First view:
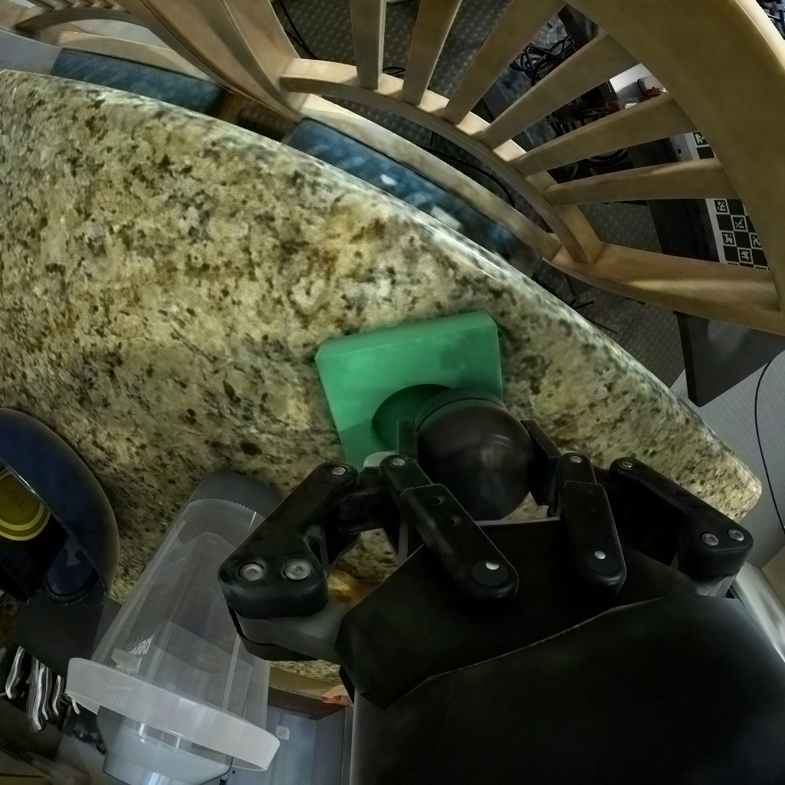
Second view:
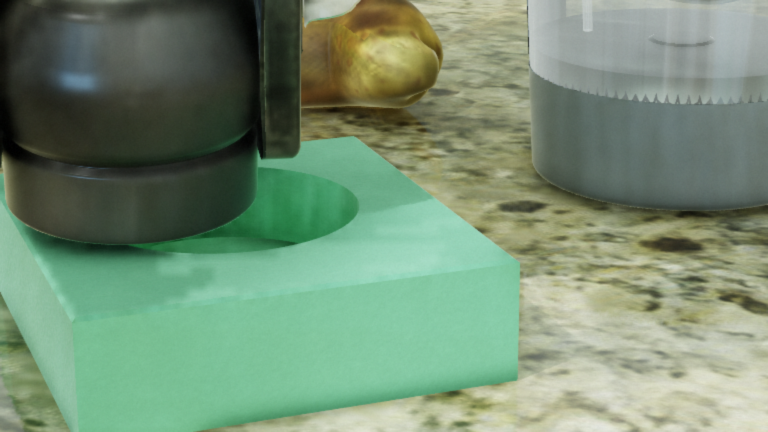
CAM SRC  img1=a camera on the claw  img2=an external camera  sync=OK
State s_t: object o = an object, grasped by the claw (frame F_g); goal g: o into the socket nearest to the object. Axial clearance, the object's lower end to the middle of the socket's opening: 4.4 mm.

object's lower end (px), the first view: (462, 433)
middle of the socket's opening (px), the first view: (425, 434)
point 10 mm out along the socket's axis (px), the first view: (427, 446)
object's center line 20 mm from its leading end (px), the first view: (469, 456)
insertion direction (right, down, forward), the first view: [0.00, -0.47, 0.88]
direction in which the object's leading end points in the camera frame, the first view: [0.01, -0.39, 0.92]
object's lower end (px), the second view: (132, 194)
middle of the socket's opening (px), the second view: (220, 206)
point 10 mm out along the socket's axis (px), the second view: (218, 157)
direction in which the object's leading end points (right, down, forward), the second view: [-0.01, 0.92, 0.40]
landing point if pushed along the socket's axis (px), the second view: (133, 217)
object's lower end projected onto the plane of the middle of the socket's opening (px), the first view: (461, 428)
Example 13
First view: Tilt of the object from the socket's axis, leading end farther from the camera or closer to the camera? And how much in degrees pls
4.9° farther
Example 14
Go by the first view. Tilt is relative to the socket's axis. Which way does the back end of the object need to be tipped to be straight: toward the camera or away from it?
The back end needs to be tipped away from the camera.
